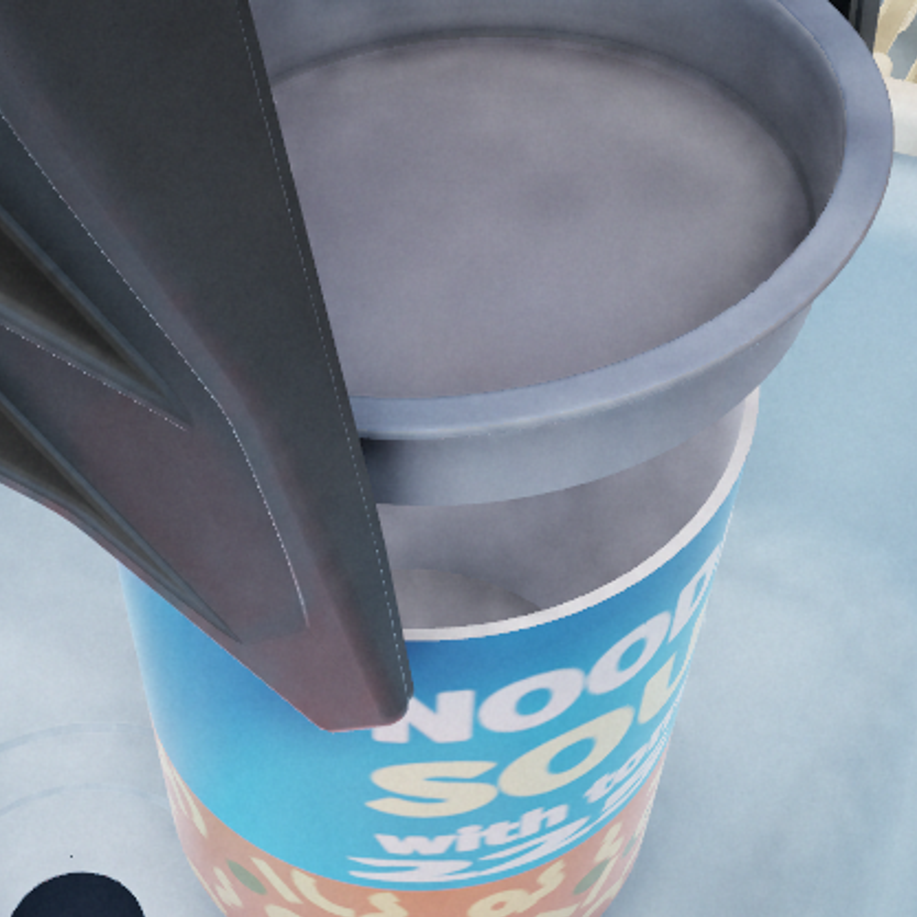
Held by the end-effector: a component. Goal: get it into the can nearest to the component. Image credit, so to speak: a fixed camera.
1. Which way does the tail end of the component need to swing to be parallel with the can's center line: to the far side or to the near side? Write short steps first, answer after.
If it were straight, the component would be seen about 46° from end-on
It's seen about 51° from end-on
Its tail end leans 51 - 46 = 5° to the far side, so its bottom points to the near side
Final answer: near side
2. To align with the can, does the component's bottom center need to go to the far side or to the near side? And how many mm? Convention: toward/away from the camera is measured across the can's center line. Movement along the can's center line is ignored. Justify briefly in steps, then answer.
Bottom at [450, 243], can at [412, 358]
Gap along the axis ≈ 16.1 mm
Pushed straight in, it lands at [445, 371]
Its miss has a component of 12.5 px to the near side
Scale that way ≈ 8.08 px/mm
Offset = 12.5 / 8.08 = 1.5 mm
Final answer: far side, 1.5 mm
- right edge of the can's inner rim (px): [747, 364]
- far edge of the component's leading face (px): [456, 44]
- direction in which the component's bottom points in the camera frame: [0.17, 0.65, 0.74]
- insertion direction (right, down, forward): [0.08, 0.59, 0.80]
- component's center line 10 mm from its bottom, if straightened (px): [454, 150]
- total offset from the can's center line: 3.4 mm
